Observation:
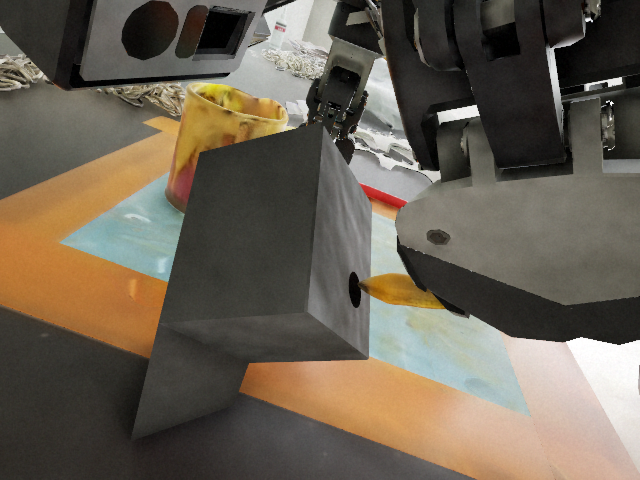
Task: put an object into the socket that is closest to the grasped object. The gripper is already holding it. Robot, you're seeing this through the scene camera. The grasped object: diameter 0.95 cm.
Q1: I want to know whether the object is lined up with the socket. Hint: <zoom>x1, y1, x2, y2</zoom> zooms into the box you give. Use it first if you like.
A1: <zoom>330, 220, 460, 350</zoom>
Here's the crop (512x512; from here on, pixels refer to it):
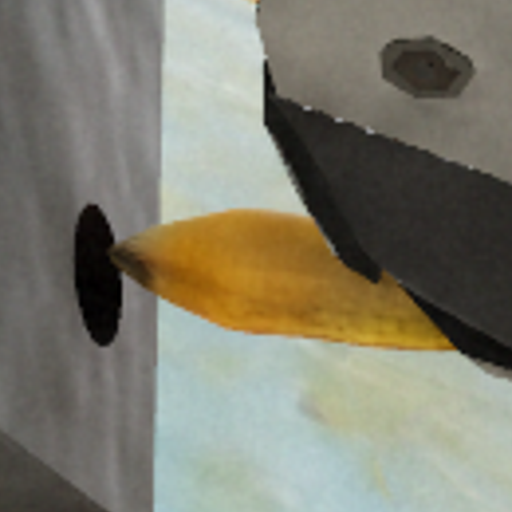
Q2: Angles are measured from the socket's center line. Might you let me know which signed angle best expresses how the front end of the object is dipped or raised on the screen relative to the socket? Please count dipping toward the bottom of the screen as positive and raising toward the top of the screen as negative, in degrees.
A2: -12°
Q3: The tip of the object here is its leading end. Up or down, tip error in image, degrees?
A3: Up 12°
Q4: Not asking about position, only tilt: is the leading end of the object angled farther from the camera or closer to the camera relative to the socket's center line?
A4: Farther
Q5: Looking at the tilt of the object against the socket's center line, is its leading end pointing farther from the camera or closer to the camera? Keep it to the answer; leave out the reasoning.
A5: Farther
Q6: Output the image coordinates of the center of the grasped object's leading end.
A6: (106, 252)
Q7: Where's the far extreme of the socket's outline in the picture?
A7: (121, 272)
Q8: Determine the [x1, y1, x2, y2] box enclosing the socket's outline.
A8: [73, 203, 122, 347]
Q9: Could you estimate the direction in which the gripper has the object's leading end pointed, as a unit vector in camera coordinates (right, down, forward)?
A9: [-0.86, -0.07, 0.50]
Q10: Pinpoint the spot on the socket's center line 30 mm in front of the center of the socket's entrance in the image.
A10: (486, 240)
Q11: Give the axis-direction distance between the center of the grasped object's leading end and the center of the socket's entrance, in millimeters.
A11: 1
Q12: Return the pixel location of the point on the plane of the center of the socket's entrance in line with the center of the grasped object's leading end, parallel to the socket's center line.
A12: (96, 253)
